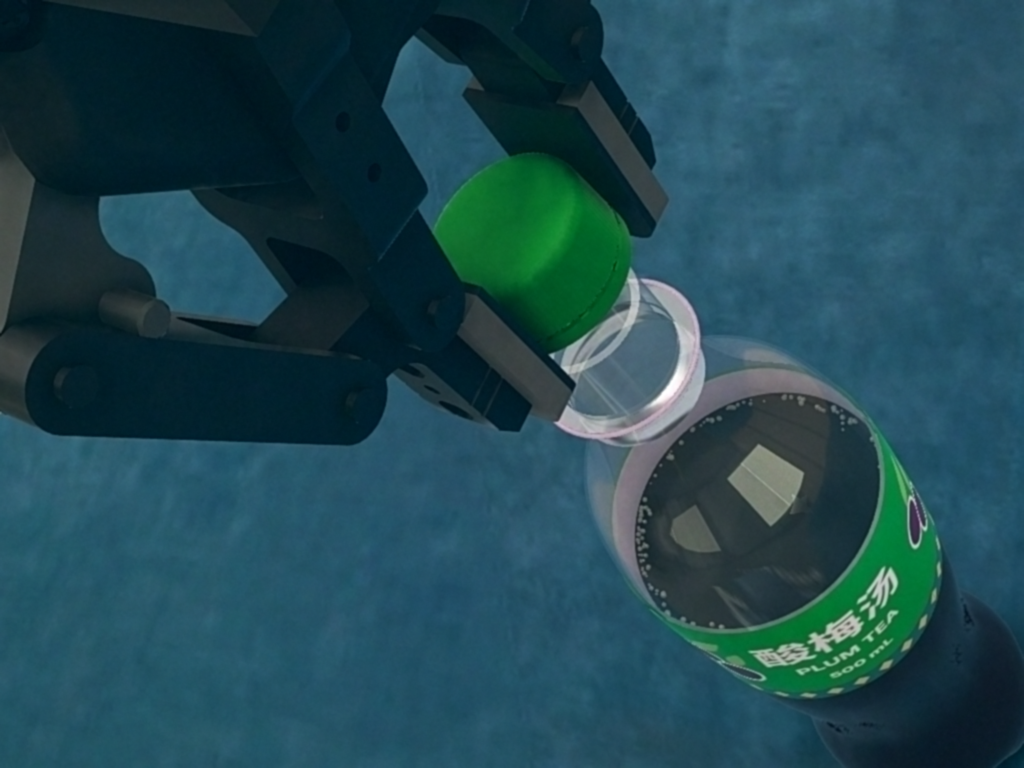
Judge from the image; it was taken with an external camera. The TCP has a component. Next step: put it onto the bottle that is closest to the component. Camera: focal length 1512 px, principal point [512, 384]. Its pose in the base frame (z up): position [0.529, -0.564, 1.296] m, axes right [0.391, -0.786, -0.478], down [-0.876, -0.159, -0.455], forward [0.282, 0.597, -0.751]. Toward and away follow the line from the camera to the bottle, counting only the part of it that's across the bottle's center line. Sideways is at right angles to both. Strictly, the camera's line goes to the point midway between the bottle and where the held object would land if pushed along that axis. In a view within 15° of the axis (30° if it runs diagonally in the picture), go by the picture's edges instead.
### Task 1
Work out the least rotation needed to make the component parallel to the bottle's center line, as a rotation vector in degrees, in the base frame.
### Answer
[5, 0, 0]
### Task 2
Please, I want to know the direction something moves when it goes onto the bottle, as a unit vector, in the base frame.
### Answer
[0.00, 0.00, -1.00]
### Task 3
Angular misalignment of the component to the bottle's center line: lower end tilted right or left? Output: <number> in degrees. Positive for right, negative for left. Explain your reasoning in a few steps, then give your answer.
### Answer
Lower end at [552, 278]
10 mm back along its center line: [520, 247]
If it were straight, that would be at [524, 247]
The difference has a component of 2.9 px left
At about 6.13 px/mm, that's 2.9 / 6.13 = 0.5 mm
Its rear end leans asin(0.5 / 10) = 3° that way, so its lower end points right
Final answer: 3
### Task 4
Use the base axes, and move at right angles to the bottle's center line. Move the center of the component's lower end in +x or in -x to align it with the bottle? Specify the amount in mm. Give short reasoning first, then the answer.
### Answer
Move right ≈ -1.0 mm, along [0.86, -0.51, 0.00]
Move away from the camera ≈ 2.1 mm, along [0.51, 0.86, 0.00]
x: -1.0 × 0.86 + 2.1 × 0.51 = 0.2 mm
Final answer: +x, 0.2 mm
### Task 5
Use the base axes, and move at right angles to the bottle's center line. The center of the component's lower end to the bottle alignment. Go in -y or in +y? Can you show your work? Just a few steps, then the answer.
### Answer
Move right ≈ -1.0 mm, along [0.86, -0.51, 0.00]
Move away from the camera ≈ 2.1 mm, along [0.51, 0.86, 0.00]
y: -1.0 × -0.51 + 2.1 × 0.86 = 2.3 mm
Final answer: +y
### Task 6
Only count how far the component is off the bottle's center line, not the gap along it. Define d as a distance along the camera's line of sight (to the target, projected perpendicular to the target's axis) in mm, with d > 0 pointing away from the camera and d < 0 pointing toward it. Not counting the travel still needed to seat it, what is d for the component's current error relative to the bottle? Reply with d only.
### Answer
-2.1
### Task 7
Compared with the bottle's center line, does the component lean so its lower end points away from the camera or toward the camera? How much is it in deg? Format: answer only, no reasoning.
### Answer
toward, 4°
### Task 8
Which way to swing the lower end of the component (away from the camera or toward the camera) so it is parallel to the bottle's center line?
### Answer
away
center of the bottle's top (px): [574, 311]
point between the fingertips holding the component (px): [554, 283]
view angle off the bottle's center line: 42°
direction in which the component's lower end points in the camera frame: [0.54, 0.46, 0.70]
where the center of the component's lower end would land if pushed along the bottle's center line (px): [585, 314]
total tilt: 5°
